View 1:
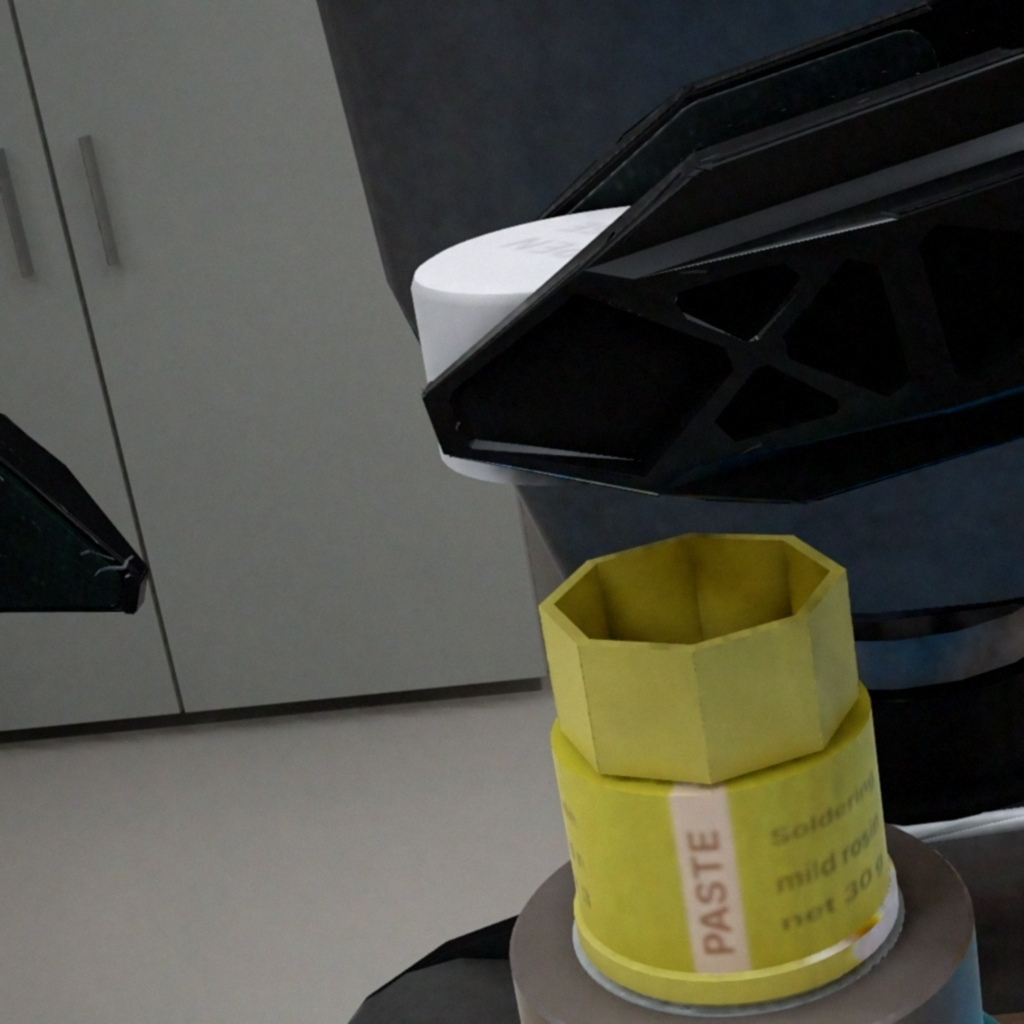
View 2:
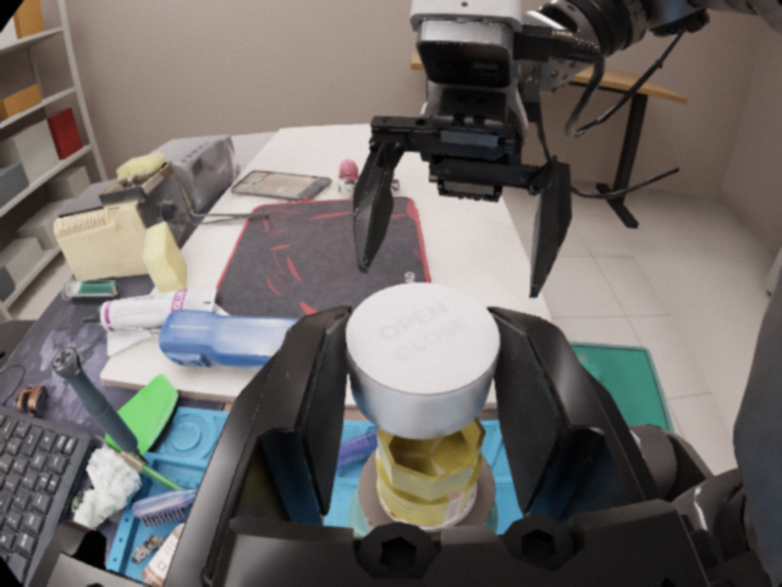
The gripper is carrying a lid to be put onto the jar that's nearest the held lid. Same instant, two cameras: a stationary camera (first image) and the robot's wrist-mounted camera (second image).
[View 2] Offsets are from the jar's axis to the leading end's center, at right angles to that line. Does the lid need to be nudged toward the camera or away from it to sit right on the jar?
Toward it

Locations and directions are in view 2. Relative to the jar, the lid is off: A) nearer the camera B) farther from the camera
B

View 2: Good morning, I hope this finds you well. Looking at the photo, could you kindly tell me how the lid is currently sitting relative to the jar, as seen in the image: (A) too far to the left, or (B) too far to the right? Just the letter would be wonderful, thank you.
A

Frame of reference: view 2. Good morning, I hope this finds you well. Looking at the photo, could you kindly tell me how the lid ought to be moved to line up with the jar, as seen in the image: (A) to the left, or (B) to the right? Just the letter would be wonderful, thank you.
B
